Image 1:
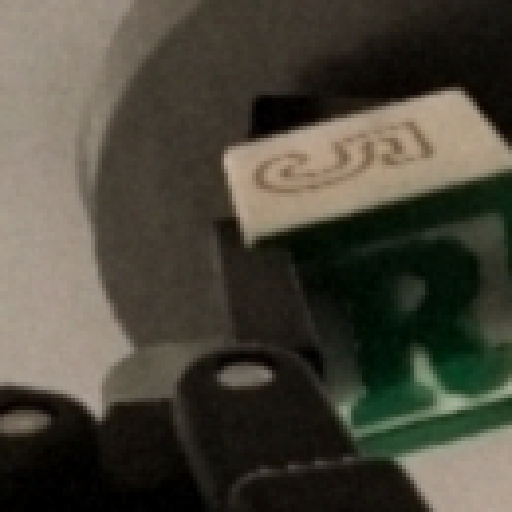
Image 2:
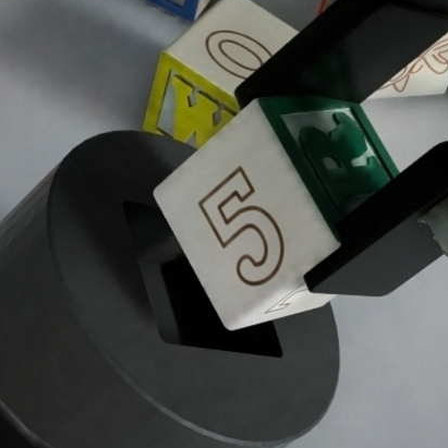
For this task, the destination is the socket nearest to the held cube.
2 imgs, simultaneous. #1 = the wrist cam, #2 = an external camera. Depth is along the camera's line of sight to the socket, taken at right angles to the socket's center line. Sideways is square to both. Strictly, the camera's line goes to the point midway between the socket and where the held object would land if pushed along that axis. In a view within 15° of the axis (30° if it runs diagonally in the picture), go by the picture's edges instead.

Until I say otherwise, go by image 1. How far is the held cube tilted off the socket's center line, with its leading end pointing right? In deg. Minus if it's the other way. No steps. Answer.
1
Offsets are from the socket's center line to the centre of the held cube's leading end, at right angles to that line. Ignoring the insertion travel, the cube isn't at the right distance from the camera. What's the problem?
It's too close to the camera.
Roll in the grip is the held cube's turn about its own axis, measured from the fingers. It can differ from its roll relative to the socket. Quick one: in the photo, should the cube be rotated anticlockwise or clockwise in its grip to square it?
It should be rotated clockwise in its grip.
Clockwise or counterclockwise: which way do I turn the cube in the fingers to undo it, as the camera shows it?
clockwise
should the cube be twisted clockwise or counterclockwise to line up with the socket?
clockwise
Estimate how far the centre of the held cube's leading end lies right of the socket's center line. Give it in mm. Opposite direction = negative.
0
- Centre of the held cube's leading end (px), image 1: (367, 228)
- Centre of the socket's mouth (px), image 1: (362, 213)
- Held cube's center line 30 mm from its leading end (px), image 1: (412, 328)
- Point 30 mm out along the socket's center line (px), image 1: (408, 302)
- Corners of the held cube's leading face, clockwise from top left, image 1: (219, 148), (461, 84), (506, 303), (276, 365)
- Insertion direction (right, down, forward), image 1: [-0.06, -0.28, 0.96]
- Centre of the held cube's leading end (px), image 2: (238, 250)
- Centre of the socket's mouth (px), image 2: (203, 279)
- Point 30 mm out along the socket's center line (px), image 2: (302, 196)
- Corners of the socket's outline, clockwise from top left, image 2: (120, 199), (241, 223), (284, 358), (161, 343)
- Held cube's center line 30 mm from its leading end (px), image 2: (344, 165)
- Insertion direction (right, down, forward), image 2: [-0.63, 0.53, 0.56]
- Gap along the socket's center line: 13 mm
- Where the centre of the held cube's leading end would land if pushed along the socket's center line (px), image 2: (195, 286)
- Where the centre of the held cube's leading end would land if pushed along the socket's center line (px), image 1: (349, 193)
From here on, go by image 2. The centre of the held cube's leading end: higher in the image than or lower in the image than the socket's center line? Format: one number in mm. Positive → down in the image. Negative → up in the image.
0
